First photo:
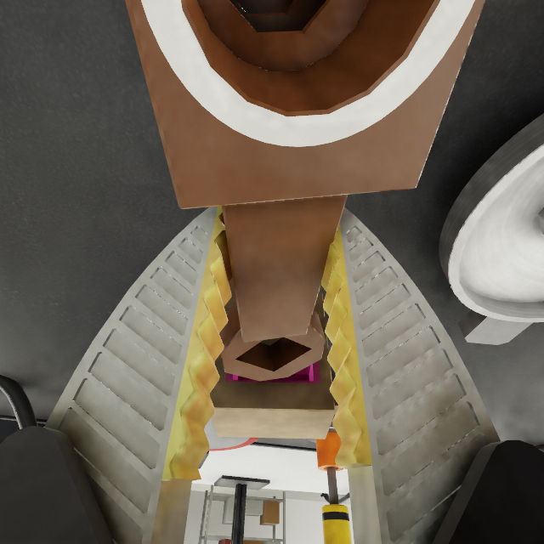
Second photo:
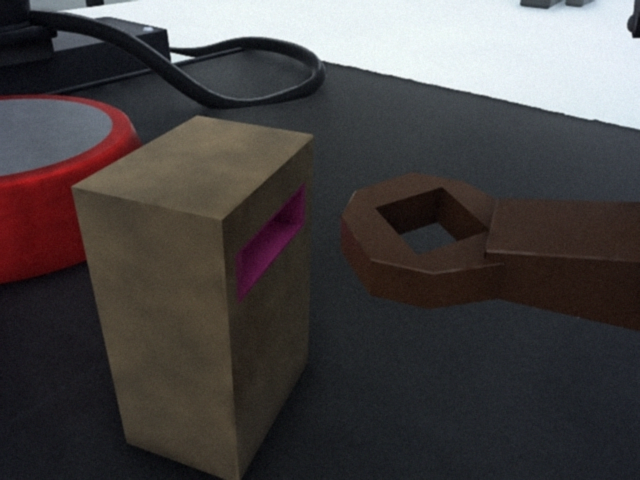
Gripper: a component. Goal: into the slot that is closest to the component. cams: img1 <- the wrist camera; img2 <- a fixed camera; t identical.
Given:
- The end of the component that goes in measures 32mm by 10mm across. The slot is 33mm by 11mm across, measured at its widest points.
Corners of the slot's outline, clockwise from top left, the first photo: [235, 355], [312, 356], [313, 381], [232, 379]
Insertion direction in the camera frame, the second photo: [-0.94, -0.21, 0.29]
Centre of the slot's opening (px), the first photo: [273, 367]
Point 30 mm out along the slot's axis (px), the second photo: [397, 265]
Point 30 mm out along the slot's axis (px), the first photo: [273, 327]
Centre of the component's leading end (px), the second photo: [348, 220]
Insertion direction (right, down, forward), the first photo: [0.01, 0.69, 0.73]
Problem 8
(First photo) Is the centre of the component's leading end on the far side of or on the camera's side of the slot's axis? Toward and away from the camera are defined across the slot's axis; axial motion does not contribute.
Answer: Camera's side
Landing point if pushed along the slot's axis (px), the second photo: [274, 205]
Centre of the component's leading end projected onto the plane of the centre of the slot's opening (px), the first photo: [272, 387]
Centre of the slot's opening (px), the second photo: [274, 237]
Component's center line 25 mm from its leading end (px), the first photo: [271, 327]
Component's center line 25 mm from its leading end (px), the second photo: [461, 243]
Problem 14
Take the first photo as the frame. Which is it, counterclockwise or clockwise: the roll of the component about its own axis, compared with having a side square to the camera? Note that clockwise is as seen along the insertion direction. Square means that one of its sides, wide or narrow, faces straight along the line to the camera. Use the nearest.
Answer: Counterclockwise
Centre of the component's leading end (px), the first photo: [271, 366]
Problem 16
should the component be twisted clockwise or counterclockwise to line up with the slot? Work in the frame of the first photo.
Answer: clockwise
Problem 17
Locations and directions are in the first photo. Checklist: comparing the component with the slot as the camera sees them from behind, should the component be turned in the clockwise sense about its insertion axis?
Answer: Yes
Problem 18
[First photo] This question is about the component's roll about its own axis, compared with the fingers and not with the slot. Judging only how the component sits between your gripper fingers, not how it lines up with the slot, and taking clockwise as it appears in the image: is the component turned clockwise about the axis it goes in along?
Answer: No
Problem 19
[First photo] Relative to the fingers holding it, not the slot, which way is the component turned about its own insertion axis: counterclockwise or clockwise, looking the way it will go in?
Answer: Counterclockwise
